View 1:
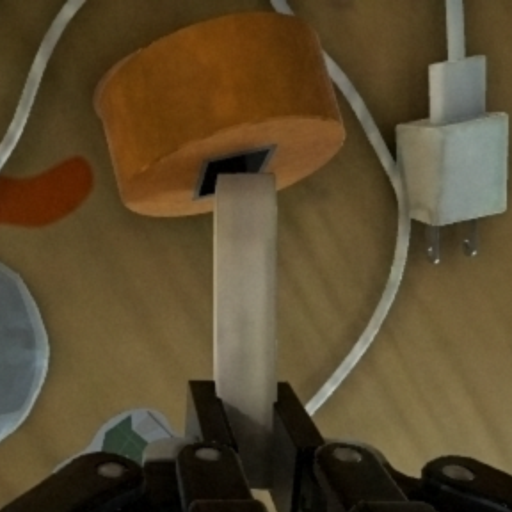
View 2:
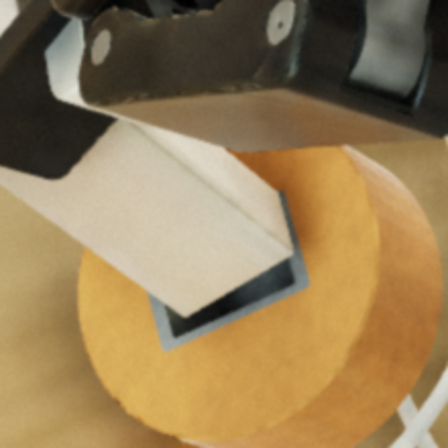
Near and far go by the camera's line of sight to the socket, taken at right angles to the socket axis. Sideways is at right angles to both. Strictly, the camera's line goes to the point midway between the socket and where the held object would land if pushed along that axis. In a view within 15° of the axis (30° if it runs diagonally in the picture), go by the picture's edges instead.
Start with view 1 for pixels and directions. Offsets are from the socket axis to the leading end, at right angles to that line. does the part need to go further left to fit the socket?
yes
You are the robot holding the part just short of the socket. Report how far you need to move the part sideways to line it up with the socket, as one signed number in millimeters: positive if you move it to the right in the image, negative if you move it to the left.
-2 mm
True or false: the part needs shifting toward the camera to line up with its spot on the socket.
False
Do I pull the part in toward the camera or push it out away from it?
Push it out away from the camera, 5 mm.
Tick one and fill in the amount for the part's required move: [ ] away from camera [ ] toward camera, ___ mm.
Away from camera, 5 mm
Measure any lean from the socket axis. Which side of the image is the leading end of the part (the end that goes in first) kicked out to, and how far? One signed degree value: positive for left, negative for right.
-14°
